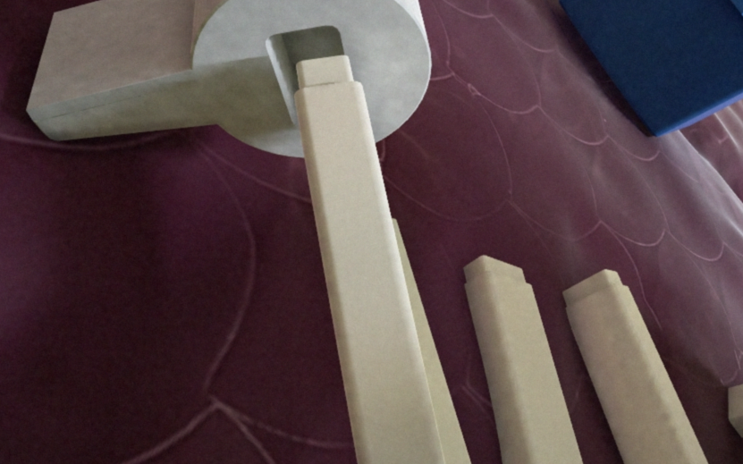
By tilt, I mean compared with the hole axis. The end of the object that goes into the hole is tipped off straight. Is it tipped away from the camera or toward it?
toward

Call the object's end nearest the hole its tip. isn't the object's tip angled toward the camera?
yes

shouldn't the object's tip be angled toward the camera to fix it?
no

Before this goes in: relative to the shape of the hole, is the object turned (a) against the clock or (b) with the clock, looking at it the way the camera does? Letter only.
b

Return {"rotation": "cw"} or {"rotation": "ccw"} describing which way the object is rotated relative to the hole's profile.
{"rotation": "cw"}

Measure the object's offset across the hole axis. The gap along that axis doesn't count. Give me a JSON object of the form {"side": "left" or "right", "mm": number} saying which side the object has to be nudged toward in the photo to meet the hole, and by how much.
{"side": "left", "mm": 3}

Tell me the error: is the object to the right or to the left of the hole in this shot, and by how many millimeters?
To the right, 3 millimeters

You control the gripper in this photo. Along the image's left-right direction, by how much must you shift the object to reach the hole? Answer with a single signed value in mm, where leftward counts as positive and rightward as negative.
+3 mm

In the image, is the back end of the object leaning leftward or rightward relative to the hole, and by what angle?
Rightward, 5°

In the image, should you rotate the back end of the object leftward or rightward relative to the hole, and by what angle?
Leftward, 5°
